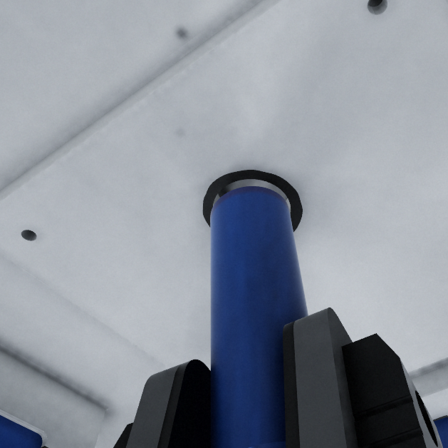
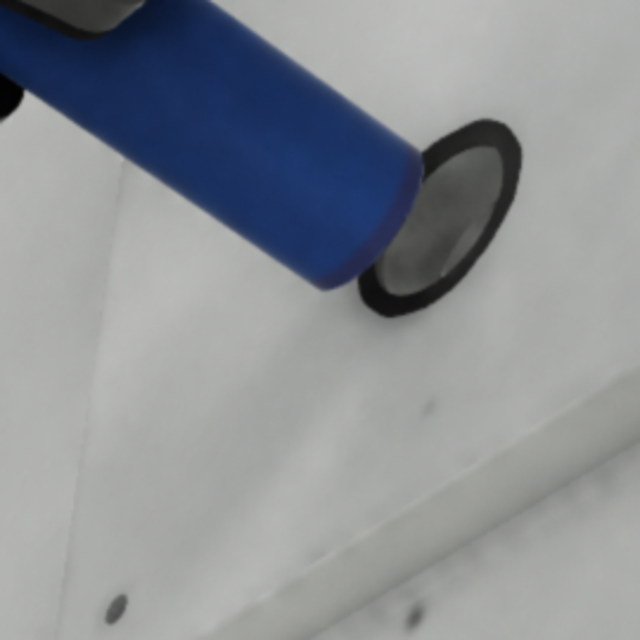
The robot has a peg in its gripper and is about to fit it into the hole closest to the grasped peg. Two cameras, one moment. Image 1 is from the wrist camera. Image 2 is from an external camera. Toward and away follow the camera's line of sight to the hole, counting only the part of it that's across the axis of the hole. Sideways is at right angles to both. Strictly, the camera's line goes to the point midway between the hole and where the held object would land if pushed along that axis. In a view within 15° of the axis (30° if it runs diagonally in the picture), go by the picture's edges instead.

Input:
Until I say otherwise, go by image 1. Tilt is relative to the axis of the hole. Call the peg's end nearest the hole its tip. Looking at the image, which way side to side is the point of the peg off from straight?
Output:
Left
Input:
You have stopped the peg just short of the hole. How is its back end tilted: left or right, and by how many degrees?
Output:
Right, 6.7°
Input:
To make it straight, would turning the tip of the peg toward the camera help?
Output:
No
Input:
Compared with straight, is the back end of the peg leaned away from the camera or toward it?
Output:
Away from the camera
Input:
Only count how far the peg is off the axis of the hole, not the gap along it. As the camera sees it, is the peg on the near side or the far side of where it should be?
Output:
the near side
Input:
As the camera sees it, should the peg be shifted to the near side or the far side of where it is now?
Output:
the far side
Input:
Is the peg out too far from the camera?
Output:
No
